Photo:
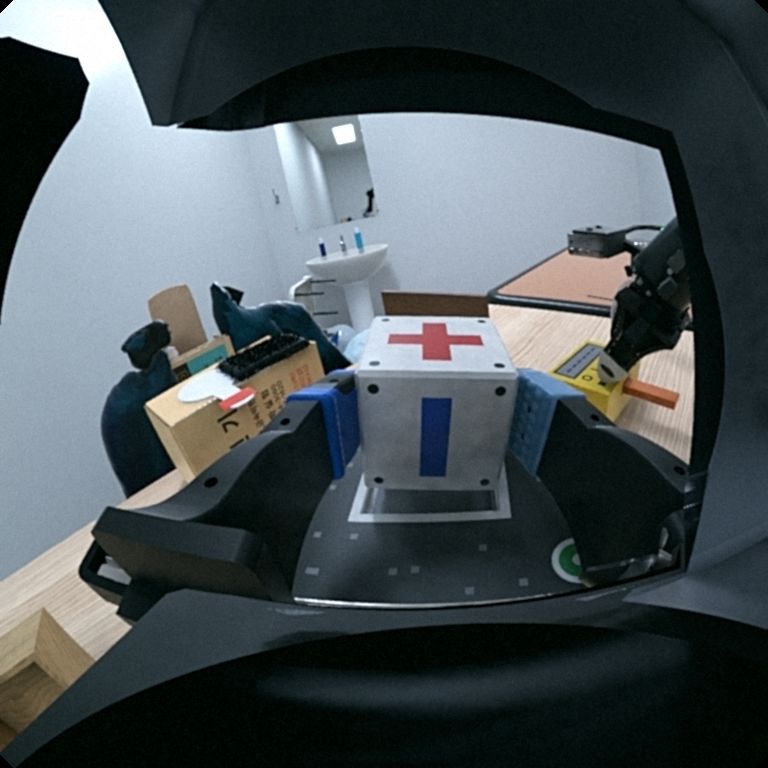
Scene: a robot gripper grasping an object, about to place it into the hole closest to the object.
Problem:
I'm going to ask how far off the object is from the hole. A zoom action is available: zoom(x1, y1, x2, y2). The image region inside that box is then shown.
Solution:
zoom(240, 290, 550, 600)
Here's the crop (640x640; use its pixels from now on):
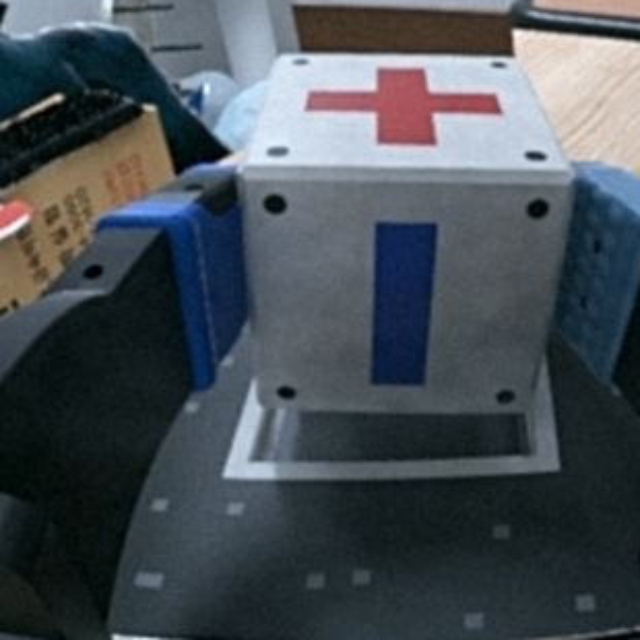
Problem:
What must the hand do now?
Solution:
Swing the object's top 9° left and 2° to the far side, pivoting on its bottom. Turn it 4° clockwise, as seen from its top. Shift the object 4 mm to the near side. Then slide it straight in.
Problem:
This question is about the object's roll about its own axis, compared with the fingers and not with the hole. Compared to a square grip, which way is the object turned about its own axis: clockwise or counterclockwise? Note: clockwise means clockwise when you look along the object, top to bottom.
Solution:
Clockwise
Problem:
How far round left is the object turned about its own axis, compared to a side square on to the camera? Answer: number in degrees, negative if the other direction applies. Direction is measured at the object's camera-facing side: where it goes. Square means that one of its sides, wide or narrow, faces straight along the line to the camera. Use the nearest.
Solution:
-2
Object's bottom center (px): (394, 329)
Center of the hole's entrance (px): (397, 365)
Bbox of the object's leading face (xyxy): [256, 256, 531, 418]
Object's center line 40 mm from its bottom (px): (402, 145)
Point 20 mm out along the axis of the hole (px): (385, 283)
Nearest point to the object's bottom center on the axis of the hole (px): (394, 342)
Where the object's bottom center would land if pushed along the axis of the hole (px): (397, 352)
